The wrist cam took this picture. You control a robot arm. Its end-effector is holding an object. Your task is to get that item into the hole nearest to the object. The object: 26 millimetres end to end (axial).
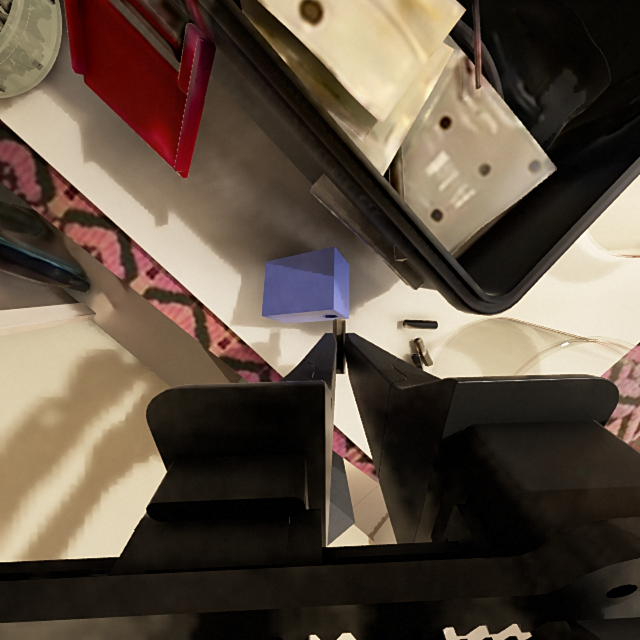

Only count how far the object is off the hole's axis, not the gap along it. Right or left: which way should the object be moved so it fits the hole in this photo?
left

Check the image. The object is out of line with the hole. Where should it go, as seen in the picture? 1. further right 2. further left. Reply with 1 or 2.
2
